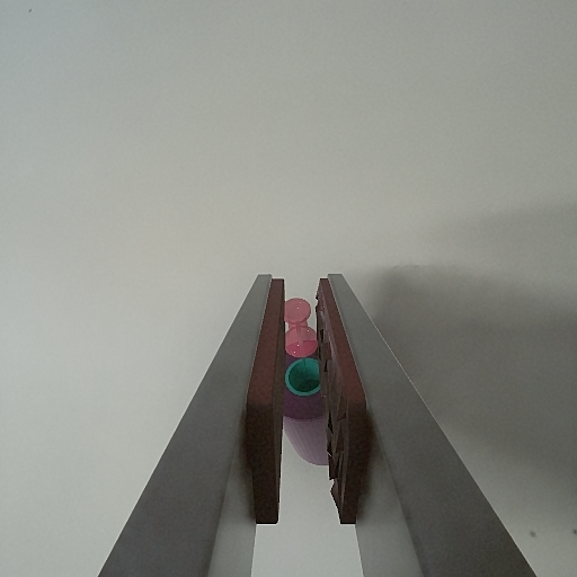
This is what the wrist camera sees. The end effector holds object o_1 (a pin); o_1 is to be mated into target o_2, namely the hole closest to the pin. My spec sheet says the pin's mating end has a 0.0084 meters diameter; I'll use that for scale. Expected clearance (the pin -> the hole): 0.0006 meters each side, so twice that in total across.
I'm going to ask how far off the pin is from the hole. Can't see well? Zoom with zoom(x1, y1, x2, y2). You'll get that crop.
zoom(240, 280, 390, 430)
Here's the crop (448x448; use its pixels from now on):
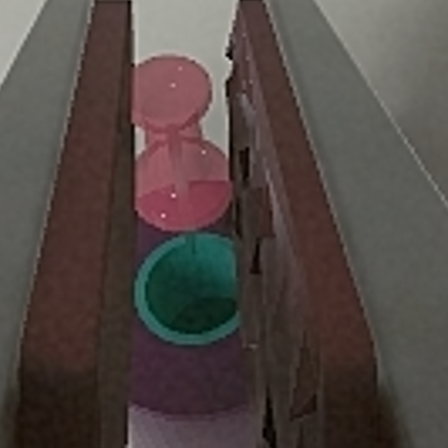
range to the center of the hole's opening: 8.8 cm
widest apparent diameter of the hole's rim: 104 px
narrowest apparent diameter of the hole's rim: 91 px
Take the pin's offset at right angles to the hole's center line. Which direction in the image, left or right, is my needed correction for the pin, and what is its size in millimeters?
Left, 1 mm
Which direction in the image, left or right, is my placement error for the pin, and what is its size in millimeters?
Right, 1 mm
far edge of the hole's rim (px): (181, 244)
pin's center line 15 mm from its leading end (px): (176, 155)
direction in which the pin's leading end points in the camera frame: [0.13, 0.72, 0.69]
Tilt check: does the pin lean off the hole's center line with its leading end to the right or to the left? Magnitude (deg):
left, 4.7°
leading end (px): (193, 255)
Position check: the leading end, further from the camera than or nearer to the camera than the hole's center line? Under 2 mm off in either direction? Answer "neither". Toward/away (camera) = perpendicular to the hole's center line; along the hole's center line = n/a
further
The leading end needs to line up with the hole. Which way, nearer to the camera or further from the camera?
nearer
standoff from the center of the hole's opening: 1 mm
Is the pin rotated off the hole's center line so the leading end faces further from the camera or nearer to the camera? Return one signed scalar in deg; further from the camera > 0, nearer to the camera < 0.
1.2
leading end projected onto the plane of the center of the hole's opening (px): (195, 261)
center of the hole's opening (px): (195, 286)
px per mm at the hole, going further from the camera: 9.6
